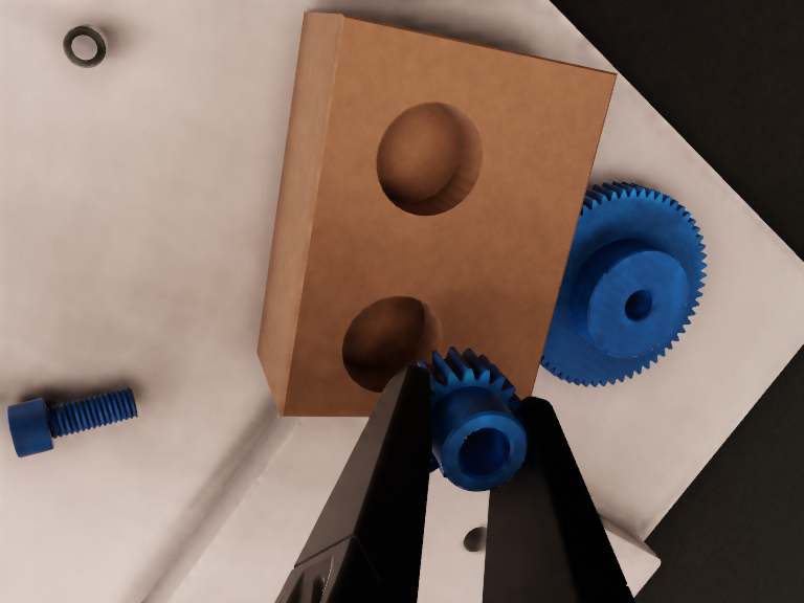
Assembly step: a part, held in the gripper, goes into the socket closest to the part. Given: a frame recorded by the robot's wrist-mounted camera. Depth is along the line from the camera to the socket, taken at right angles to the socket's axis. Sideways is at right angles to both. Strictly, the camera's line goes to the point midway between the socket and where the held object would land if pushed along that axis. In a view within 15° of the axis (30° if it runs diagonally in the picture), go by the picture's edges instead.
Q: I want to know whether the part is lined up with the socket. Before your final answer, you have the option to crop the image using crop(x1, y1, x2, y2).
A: crop(240, 260, 540, 560)
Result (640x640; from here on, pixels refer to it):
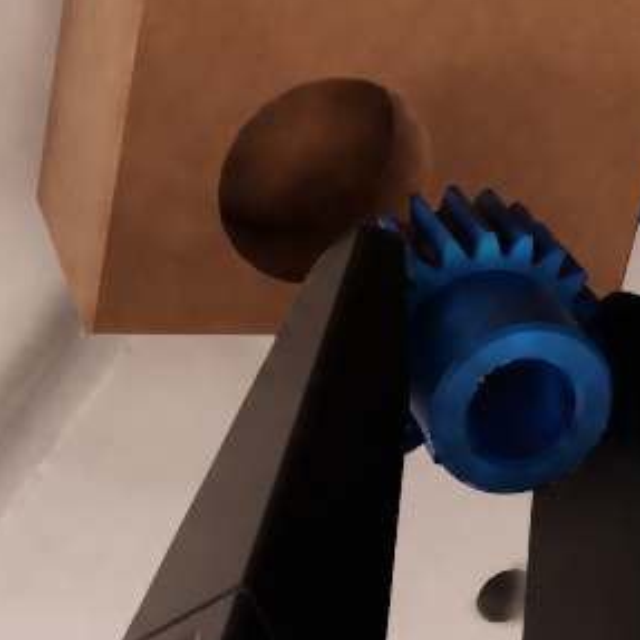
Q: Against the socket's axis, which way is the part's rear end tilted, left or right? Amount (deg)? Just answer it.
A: 2° left
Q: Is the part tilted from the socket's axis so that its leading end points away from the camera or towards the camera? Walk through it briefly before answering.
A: If it were straight, the part would be seen about 37° from end-on
It's seen about 31° from end-on
Its rear end leans 37 - 31 = 6° towards the camera, so its leading end points away from the camera
Answer: away
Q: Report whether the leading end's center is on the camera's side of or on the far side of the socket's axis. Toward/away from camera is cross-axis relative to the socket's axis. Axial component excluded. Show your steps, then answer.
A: Leading end at (446, 298), socket at (327, 183)
Gap along the axis ≈ 31.8 mm
Pushed straight in, it lands at (334, 160)
Its miss has a component of 13.1 px towards the camera
Scale that way ≈ 7.99 px/mm
Offset = 13.1 / 7.99 = 1.6 mm
Answer: camera's side
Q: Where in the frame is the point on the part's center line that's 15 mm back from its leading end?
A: (501, 378)
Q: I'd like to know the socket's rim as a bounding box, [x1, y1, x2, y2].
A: [217, 77, 432, 284]
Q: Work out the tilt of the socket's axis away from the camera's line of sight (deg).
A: 31
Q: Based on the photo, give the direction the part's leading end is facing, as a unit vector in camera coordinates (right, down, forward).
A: [-0.24, -0.31, 0.92]
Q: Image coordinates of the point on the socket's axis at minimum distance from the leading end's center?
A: (437, 324)
